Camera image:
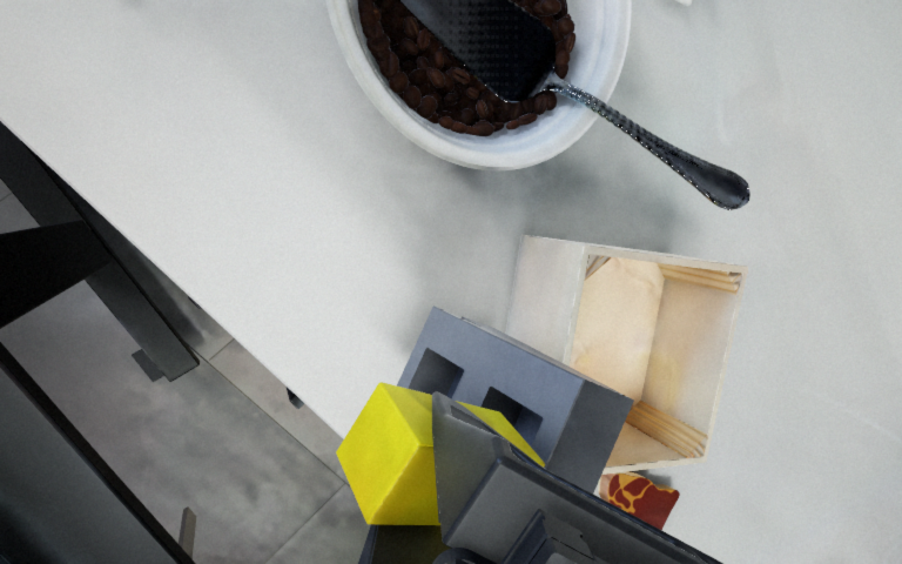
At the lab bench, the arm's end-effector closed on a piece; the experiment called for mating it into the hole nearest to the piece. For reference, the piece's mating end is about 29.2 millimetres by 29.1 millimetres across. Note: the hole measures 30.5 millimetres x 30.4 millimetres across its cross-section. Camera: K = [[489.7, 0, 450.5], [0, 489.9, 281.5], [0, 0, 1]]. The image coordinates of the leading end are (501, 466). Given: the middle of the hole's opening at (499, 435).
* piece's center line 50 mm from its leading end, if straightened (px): (402, 450)
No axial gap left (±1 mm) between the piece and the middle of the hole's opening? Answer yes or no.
no
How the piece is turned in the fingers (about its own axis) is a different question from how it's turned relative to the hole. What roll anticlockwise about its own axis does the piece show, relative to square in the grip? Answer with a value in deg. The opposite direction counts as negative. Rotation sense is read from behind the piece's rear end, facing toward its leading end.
-1
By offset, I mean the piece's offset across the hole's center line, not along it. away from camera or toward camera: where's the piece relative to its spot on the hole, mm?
toward camera, 6 mm
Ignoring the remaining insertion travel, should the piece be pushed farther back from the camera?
Yes.
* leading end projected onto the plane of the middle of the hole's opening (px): (508, 467)
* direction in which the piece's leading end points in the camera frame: [0.70, 0.32, 0.64]
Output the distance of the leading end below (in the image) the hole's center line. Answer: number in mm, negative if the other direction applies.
11
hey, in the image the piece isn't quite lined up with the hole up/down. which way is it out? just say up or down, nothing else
down
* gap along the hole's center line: 4 mm
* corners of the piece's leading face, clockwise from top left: (500, 411), (547, 464), (502, 527), (461, 468)
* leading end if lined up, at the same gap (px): (493, 434)
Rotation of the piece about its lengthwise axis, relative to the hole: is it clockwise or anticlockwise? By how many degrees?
clockwise, 13 degrees
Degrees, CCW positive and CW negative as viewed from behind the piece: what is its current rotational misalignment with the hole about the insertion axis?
-13°
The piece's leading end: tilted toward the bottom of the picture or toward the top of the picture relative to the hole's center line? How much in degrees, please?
up, 1 degree
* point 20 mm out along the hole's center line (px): (466, 428)
